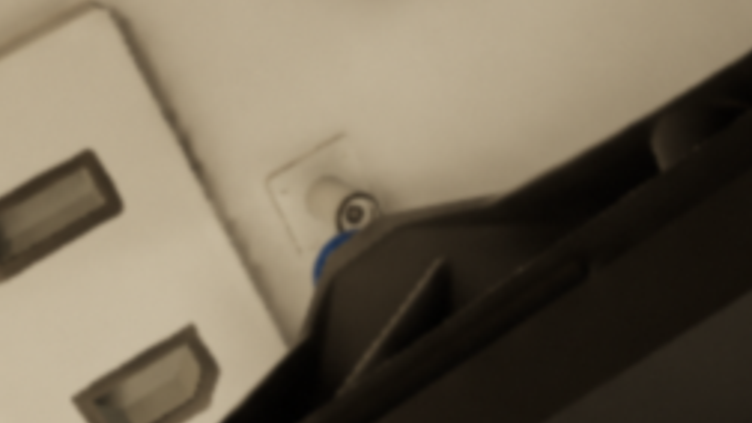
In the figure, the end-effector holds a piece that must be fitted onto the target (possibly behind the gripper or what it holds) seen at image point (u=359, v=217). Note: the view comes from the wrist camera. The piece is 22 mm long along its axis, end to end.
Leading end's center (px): [355, 272]
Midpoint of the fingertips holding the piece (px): [391, 265]
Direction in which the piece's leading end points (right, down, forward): [-0.31, -0.23, 0.92]
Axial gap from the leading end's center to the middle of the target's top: 13.5 mm
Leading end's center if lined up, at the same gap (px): [393, 236]
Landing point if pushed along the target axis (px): [323, 250]
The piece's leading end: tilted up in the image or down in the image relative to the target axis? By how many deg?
Down, 1°
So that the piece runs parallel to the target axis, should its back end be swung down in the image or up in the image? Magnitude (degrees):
Down, 1°
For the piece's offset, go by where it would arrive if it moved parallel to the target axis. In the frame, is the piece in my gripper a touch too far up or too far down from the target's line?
down
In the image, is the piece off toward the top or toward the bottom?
Bottom
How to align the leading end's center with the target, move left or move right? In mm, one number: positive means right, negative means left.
6.7
